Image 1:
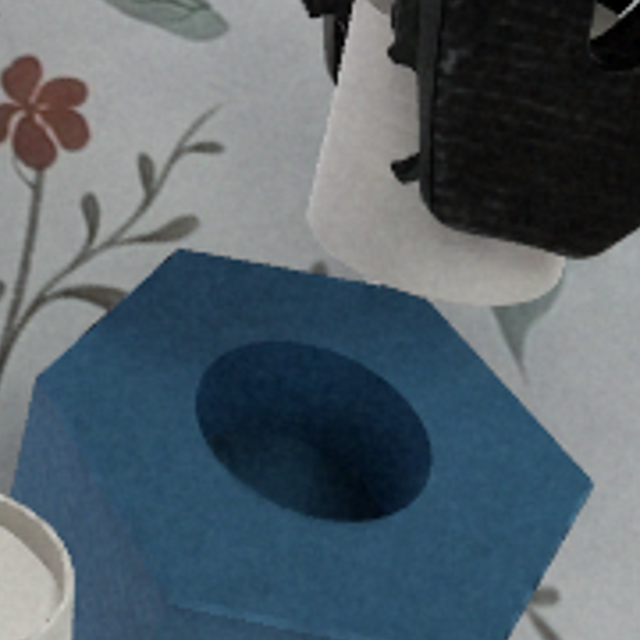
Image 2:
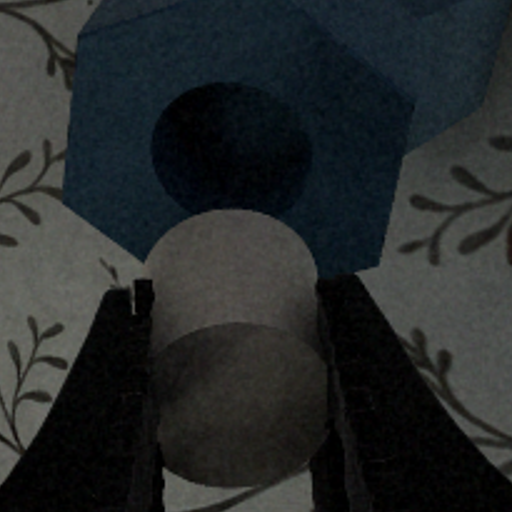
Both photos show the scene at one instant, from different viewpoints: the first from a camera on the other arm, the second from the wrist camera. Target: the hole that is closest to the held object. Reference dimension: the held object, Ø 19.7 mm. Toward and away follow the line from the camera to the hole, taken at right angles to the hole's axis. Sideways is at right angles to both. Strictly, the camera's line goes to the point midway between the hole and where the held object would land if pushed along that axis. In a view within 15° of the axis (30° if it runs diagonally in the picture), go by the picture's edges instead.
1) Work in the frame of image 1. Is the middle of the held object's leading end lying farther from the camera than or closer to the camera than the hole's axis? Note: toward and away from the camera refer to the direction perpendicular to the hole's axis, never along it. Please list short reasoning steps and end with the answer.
Image 1: leading end at (430, 239), hole at (312, 425)
Image 2: leading end at (229, 285), hole at (231, 156)
Let g be the gap along the axis, d the offset away from image 1's camera, and s the offset to the right in image 1
s ≈ 3.3 mm
In image 1 it looks 17.6 mm out along the axis: 0.72 g + 0.69 d - 0.01 s = 17.6
In image 2 it looks 4.2 mm across the axis (right is positive): 0.98 d - 0.2 s = 4.2
Solving: g = 19.7 mm, d = 5.0 mm
Answer: farther
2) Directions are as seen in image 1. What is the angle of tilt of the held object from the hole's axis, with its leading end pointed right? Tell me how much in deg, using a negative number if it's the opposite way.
6
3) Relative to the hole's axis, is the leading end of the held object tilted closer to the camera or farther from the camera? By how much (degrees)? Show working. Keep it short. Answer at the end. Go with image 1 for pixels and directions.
Leading end at (430, 239)
10 mm back along its center line: (460, 129)
If it were straight, that would be at (470, 142)
The difference has a component of 10.3 px farther from the camera
At about 6.77 px/mm, that's 10.3 / 6.77 = 1.5 mm
Its rear end leans asin(1.5 / 10) = 9° that way, so its leading end points closer to the camera
Answer: closer, 9°
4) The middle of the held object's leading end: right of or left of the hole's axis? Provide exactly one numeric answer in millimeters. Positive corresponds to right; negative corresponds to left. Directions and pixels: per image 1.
3.3
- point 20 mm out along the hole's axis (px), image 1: (378, 255)
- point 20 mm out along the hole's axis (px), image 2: (202, 245)
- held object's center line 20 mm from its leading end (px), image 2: (235, 405)
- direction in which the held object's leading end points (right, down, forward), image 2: [-0.07, -0.35, 0.94]
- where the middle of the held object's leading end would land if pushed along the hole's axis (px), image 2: (253, 193)
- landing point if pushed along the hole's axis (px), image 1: (362, 405)
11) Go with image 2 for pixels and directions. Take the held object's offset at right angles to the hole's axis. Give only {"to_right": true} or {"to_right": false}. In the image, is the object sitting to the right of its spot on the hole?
{"to_right": true}
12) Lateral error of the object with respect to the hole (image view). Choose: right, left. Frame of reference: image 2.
Right
